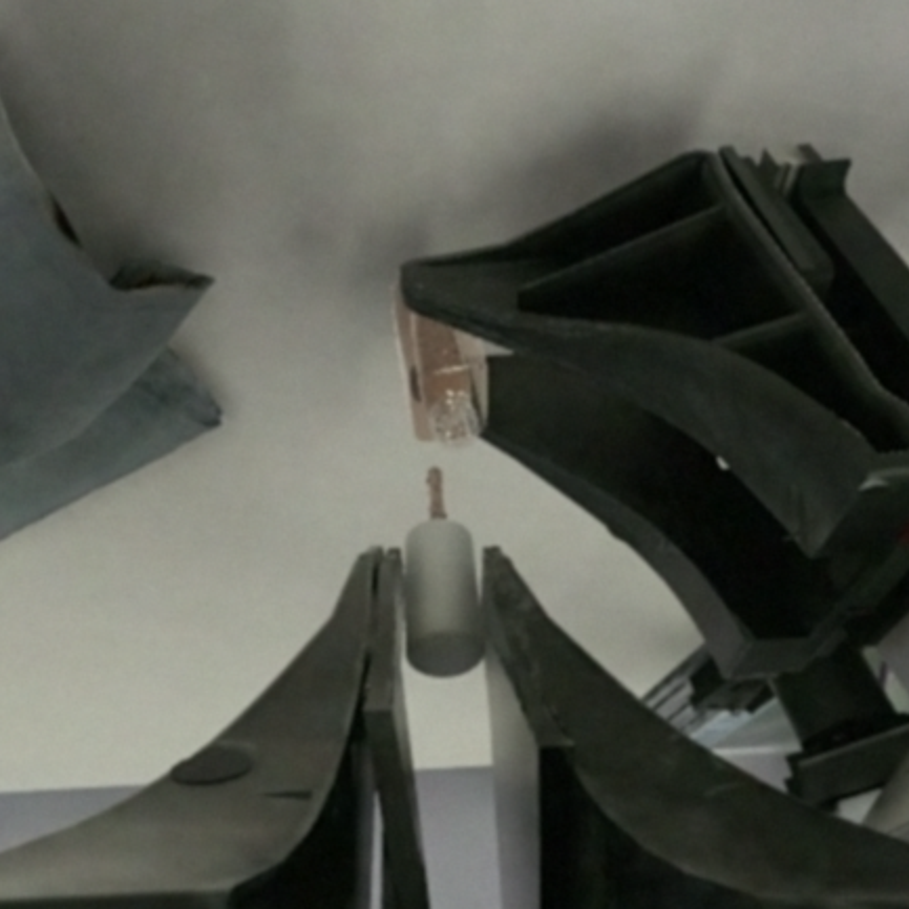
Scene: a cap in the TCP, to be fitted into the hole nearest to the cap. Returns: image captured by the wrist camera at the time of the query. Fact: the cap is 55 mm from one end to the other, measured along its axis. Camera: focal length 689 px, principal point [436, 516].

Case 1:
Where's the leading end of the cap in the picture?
[434, 471]
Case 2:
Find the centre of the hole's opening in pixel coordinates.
[456, 437]
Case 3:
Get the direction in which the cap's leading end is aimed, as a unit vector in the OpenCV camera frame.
[-0.04, -0.68, 0.74]
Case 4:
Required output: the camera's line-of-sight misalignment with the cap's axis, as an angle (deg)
39
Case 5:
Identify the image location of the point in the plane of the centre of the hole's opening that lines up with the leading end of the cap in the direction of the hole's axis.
[430, 452]
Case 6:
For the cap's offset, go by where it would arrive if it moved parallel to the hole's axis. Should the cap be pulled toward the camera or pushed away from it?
pulled
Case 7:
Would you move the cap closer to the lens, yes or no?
Yes
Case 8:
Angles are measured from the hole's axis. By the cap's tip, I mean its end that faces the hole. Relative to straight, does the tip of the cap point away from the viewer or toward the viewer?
away
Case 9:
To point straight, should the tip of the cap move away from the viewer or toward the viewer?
toward
